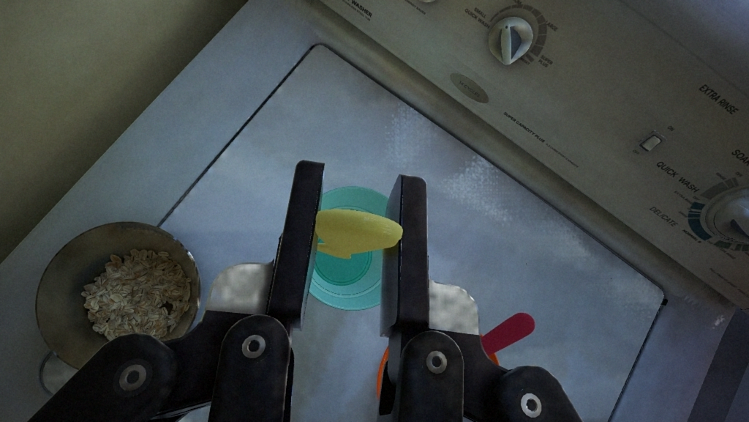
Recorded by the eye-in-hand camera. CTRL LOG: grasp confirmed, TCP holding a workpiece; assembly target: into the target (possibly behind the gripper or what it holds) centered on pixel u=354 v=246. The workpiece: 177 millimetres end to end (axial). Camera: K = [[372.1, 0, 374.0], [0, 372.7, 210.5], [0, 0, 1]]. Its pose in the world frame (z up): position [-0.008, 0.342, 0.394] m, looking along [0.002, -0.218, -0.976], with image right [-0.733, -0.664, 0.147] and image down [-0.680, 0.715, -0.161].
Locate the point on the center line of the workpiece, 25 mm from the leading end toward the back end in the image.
(343, 255)

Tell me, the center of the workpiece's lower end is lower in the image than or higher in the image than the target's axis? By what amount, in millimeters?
7.6 mm lower

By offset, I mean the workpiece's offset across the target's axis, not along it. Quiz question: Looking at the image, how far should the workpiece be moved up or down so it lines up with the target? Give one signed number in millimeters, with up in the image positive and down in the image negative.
+7.6 mm

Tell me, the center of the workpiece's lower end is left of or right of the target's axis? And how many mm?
9.1 mm left

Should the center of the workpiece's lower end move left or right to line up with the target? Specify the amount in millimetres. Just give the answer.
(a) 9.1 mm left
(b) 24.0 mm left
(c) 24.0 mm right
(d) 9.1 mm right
d

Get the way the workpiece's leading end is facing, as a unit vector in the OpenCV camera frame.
[-0.13, 0.16, 0.98]

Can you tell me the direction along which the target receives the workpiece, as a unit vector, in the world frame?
[0.00, 0.00, -1.00]

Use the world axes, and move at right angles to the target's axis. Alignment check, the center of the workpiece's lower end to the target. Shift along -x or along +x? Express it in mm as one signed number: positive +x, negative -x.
-1.7

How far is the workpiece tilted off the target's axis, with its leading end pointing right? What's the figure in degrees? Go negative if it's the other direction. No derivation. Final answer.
1

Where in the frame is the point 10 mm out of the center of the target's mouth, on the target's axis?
(355, 245)

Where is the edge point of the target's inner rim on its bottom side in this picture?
(353, 308)

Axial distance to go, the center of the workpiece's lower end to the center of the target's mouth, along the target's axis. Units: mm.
Can't tell exactly from nearly end-on: probably 0 to 18 mm. A side view would help.

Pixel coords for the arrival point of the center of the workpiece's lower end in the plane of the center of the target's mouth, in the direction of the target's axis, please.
(341, 257)

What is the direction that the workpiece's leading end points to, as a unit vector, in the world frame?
[-0.01, -0.01, -1.00]

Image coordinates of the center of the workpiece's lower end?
(341, 257)
